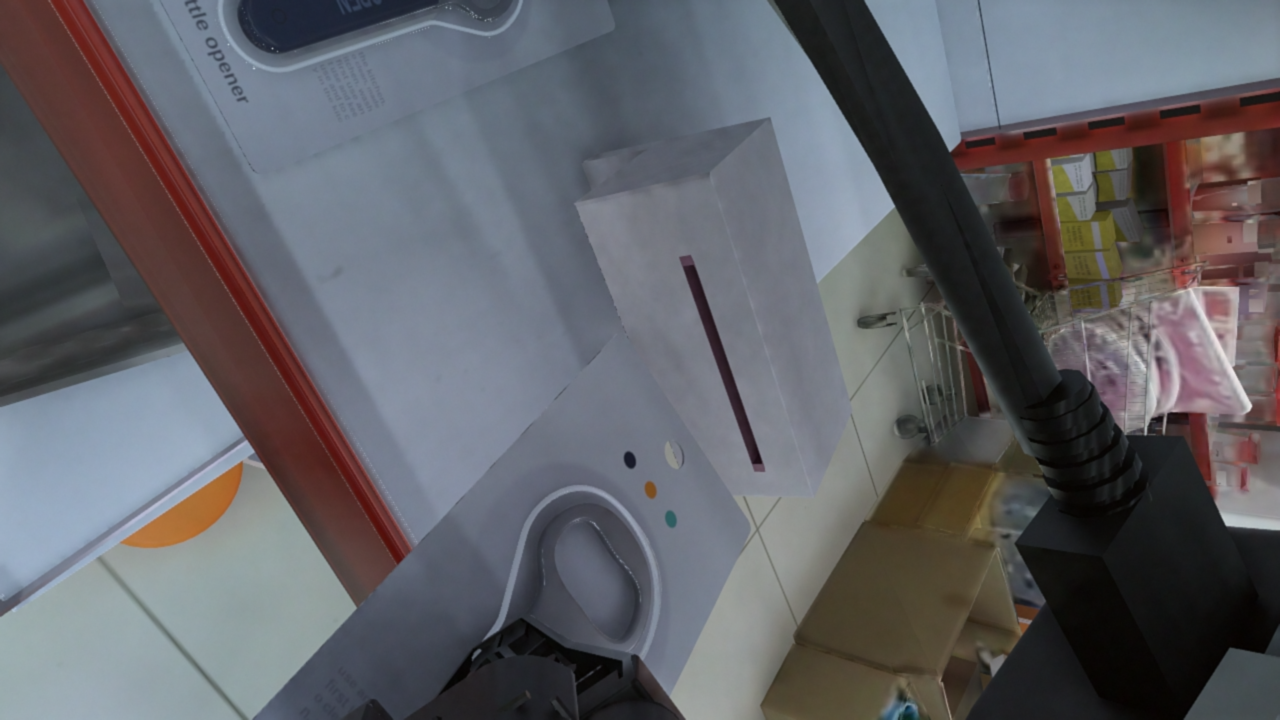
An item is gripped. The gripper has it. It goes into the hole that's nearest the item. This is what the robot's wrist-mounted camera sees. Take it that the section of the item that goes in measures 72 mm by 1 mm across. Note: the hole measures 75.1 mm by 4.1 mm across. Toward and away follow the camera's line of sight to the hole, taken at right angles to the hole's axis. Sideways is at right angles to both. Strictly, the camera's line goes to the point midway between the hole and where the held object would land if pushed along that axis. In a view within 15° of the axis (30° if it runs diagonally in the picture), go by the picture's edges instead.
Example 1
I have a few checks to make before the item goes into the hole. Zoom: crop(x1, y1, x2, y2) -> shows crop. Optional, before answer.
crop(370, 110, 940, 680)
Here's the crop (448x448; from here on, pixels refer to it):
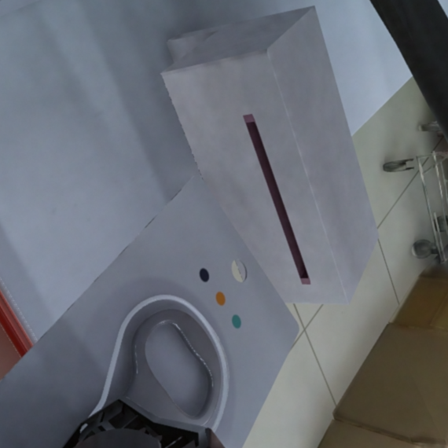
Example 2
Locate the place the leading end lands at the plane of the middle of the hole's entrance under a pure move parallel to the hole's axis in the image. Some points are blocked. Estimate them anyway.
x=284, y=203
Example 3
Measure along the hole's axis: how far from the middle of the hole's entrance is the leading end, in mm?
34.7 mm
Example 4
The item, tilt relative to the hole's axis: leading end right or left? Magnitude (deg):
0 degrees
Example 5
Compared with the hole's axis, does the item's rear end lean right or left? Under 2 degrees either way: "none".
none
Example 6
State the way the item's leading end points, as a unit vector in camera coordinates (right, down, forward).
[0.42, -0.50, 0.76]
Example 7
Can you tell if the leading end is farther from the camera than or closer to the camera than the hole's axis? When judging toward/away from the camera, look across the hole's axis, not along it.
closer
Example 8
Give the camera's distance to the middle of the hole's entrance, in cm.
25.9 cm
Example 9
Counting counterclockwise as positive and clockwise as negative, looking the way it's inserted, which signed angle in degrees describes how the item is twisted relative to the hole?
15°
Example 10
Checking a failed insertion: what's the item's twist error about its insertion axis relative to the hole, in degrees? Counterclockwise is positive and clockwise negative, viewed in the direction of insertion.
15°
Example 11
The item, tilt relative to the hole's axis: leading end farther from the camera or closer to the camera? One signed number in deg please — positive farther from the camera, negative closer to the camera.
2
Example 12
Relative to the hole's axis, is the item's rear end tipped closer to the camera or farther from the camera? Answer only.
closer
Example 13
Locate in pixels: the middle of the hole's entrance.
x=279, y=204
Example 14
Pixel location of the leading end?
x=250, y=253
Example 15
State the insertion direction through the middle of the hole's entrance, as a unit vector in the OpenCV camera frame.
[0.44, -0.52, 0.74]
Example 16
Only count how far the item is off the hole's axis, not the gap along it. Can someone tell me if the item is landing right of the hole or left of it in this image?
It's landing right of it.
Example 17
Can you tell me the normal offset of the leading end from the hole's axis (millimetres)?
2.6 mm
